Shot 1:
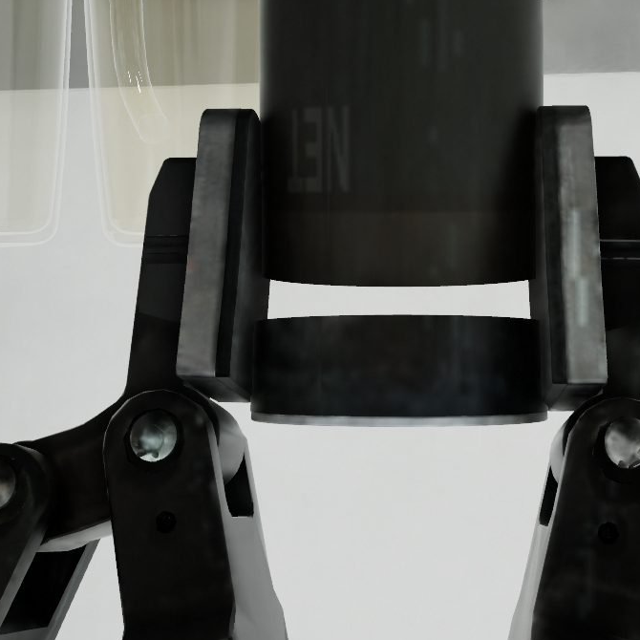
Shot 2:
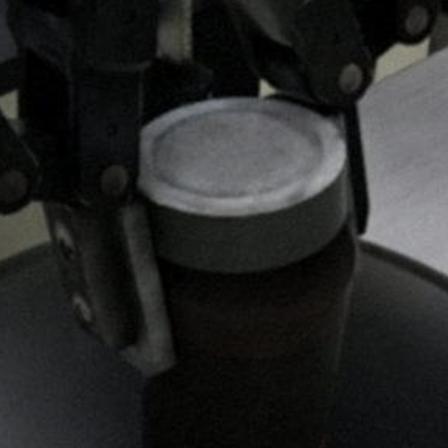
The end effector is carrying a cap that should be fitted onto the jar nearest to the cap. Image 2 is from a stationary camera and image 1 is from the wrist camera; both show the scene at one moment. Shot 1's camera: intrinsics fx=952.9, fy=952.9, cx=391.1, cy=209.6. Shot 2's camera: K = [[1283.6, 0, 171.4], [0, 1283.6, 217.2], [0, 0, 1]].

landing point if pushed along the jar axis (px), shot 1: (398, 276)
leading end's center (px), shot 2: (238, 208)
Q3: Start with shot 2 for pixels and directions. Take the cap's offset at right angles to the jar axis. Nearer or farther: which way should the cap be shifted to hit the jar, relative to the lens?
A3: Nearer
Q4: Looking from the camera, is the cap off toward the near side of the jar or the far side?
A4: Far side
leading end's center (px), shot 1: (398, 323)
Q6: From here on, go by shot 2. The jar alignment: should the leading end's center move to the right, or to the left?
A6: right
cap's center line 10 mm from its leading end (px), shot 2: (235, 163)
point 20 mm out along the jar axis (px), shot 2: (257, 165)
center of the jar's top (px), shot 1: (402, 274)
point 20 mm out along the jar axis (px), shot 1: (403, 413)
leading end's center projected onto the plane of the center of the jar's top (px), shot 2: (236, 233)
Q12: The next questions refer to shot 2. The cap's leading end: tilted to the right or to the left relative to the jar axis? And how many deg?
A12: right, 7 degrees
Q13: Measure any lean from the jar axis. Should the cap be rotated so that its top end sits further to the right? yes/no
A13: yes
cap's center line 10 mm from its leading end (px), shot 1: (398, 396)
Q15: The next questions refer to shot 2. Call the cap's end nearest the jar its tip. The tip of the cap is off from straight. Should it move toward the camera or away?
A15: away
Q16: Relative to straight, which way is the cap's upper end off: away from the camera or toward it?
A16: Its upper end is off away from the camera.
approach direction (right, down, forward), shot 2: [-0.03, 0.74, 0.67]
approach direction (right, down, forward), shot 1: [-0.01, -1.00, -0.01]
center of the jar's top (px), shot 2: (250, 245)
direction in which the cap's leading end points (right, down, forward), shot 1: [0.00, -0.99, 0.17]
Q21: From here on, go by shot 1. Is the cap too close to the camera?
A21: Yes.
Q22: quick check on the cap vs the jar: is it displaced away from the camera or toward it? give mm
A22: toward the camera, 4.1 mm
